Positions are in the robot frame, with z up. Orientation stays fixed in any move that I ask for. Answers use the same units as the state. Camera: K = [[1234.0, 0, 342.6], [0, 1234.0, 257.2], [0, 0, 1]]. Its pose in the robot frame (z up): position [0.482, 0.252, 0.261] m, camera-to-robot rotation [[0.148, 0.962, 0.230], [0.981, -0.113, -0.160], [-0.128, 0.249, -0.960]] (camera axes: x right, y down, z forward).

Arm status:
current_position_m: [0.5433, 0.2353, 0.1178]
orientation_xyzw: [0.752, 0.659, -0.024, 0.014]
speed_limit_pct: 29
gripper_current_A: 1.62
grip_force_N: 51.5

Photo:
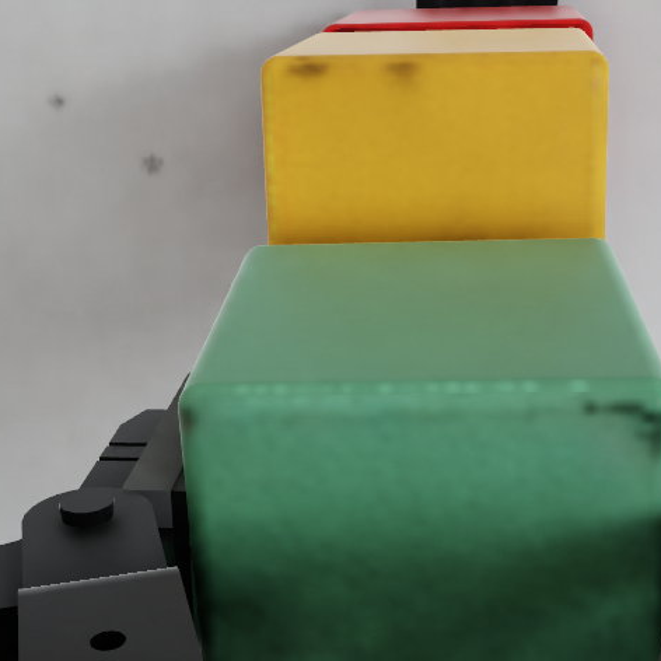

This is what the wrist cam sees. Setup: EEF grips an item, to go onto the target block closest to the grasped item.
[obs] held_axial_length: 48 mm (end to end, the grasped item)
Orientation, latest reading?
[0.752, 0.659, -0.024, 0.014]
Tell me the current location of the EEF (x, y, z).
[0.5433, 0.2353, 0.1178]
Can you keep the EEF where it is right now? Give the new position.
[0.5433, 0.2353, 0.1178]
